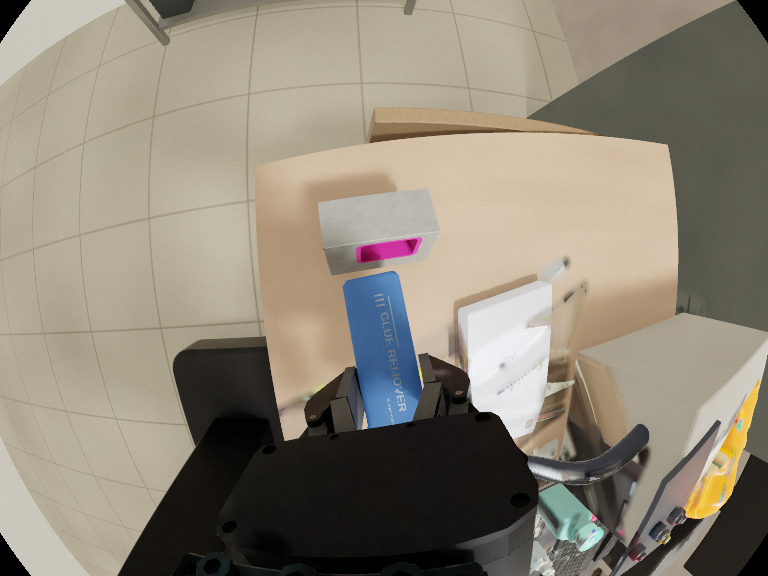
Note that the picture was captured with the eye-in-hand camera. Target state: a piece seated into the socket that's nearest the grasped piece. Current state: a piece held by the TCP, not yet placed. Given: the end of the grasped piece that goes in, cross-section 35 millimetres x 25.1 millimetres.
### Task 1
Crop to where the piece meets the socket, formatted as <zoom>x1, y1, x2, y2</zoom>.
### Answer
<zoom>260, 200, 550, 490</zoom>
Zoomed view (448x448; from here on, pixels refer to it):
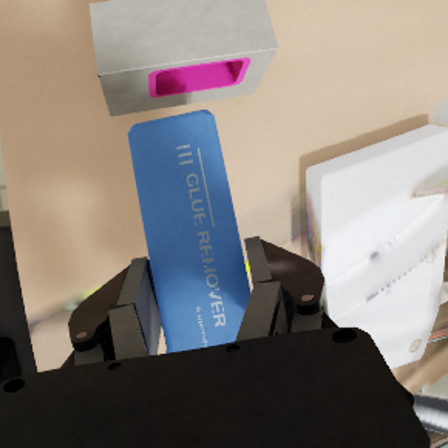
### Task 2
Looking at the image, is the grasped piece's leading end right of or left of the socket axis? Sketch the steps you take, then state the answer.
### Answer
Leading end at (172, 123), socket at (198, 78)
Gap along the axis ≈ 19.2 mm
Pushed straight in, it lands at (164, 80)
Its miss has a component of 33.6 px left
Scale that way ≈ 2.34 px/mm
Offset = 33.6 / 2.34 = 14.4 mm
Answer: left
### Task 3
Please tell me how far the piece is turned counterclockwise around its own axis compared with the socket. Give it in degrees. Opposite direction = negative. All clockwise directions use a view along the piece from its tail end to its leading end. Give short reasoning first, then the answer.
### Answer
Across its leading end, its midline runs from (133, 131) to (211, 115)
Matched to the socket, that would run from (132, 130) to (211, 117)
So it's rolled about 10° counterclockwise
Answer: 10
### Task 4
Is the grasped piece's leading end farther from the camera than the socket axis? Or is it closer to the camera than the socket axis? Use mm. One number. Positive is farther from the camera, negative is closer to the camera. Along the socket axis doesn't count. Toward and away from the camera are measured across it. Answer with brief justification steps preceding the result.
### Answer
Leading end at (172, 123), socket at (198, 78)
Gap along the axis ≈ 19.2 mm
Pushed straight in, it lands at (164, 80)
Its miss has a component of 4.6 px closer to the camera
Scale that way ≈ 0.86 px/mm
Offset = 4.6 / 0.86 = 5.3 mm
Answer: -5.3
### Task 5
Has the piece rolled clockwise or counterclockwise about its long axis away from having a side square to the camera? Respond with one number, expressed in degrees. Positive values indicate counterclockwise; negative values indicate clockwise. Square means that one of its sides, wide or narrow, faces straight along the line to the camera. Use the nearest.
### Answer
5
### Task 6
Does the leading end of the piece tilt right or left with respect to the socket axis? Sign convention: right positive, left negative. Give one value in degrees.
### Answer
0
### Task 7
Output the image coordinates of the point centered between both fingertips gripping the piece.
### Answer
(202, 278)
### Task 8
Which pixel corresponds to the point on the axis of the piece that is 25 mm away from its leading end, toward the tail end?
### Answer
(183, 182)
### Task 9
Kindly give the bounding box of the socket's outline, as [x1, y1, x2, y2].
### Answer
[155, 59, 245, 96]
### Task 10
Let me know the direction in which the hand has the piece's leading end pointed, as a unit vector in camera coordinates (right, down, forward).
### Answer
[-0.19, -0.95, 0.24]
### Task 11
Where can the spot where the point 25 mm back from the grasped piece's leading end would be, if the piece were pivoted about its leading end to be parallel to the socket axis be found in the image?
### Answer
(183, 182)
